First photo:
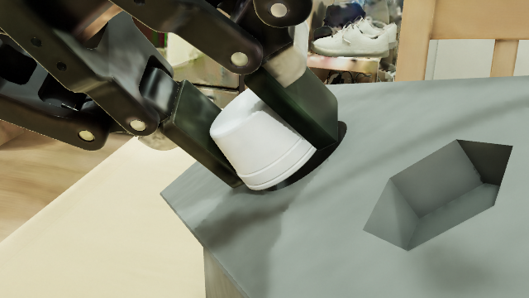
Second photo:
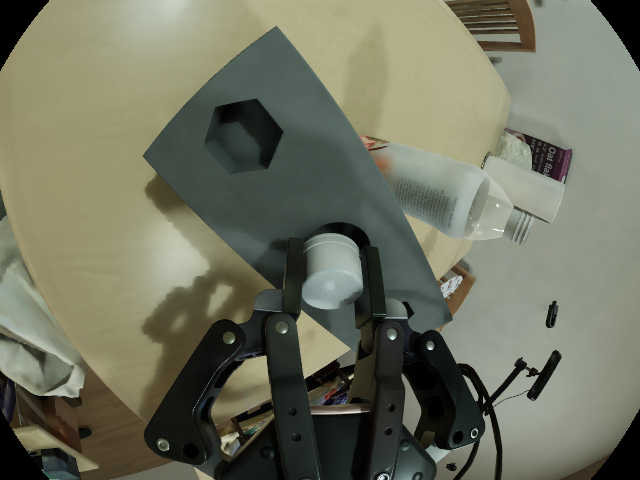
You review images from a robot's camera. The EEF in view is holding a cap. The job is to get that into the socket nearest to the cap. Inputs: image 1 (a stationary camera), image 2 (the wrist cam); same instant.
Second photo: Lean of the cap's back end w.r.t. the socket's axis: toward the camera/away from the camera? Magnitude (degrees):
away, 5 degrees
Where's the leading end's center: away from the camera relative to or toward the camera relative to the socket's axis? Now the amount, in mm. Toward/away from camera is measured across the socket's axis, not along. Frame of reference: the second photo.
away, 0.5 mm
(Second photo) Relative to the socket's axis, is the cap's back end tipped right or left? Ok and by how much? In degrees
0 degrees
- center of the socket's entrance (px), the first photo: (302, 155)
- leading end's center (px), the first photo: (284, 155)
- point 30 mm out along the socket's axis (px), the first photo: (249, 86)
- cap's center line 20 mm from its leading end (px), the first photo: (249, 112)
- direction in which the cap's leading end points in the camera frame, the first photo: [0.60, 0.72, 0.35]
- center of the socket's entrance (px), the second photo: (337, 251)
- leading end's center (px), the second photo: (328, 257)
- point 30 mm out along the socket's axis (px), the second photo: (343, 293)
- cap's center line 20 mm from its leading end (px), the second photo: (331, 286)
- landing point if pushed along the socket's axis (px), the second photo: (328, 253)
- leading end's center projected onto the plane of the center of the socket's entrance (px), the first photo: (290, 163)
